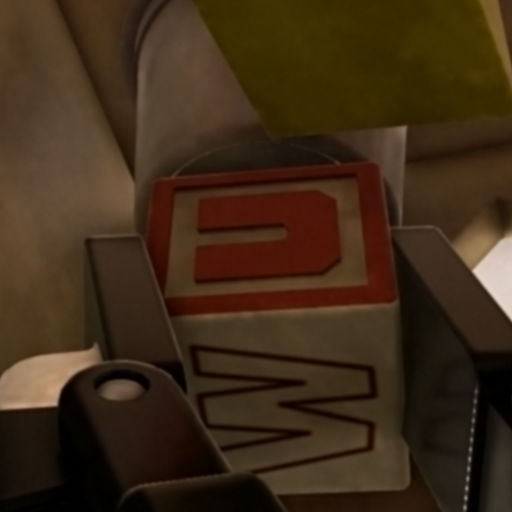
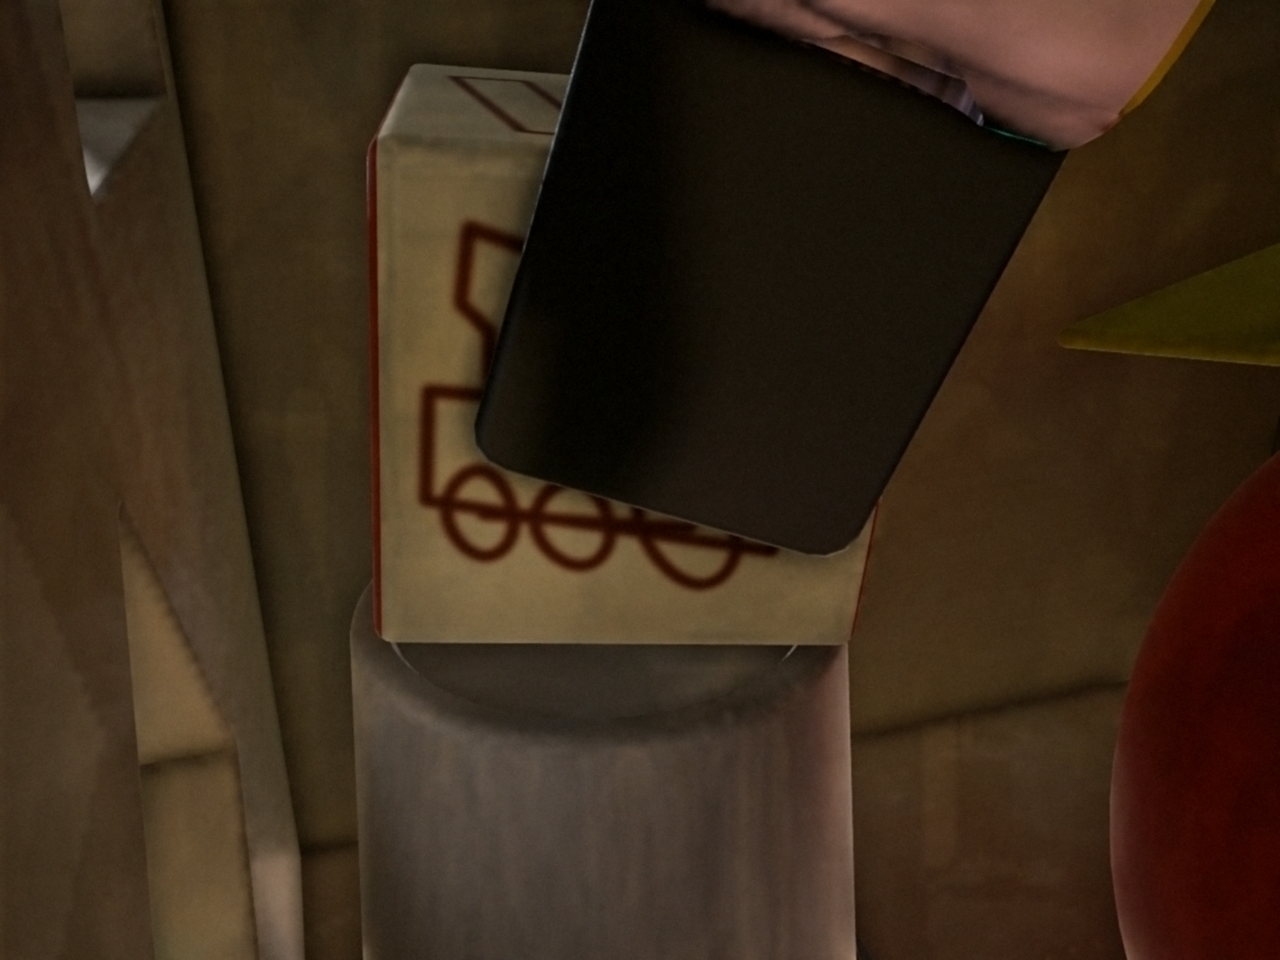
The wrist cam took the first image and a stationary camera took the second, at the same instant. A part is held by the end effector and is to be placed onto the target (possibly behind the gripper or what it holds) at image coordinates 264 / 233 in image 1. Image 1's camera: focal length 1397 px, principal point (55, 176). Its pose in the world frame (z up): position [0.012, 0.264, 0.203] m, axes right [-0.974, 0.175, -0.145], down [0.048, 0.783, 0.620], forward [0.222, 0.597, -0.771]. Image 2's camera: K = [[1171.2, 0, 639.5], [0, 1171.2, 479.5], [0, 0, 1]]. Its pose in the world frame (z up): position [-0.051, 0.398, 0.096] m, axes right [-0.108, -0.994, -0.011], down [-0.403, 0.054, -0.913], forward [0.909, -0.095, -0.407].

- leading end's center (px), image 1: (274, 258)
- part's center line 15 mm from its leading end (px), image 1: (276, 327)
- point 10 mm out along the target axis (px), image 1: (262, 281)
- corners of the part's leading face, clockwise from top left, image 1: (151, 175), (380, 156), (392, 337), (180, 350)
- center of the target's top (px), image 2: (599, 592)
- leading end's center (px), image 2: (601, 534)
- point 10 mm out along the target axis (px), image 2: (596, 471)
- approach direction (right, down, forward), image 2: [0.01, 0.91, 0.41]
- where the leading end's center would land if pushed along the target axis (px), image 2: (603, 602)
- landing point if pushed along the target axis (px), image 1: (275, 232)
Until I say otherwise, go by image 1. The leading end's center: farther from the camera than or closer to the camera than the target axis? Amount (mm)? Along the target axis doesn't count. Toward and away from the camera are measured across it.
0 mm
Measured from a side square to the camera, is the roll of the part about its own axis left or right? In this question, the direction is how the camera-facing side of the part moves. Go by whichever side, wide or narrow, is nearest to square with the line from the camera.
left
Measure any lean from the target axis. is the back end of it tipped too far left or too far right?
right
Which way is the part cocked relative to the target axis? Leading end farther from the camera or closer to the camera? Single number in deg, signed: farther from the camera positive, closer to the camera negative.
6
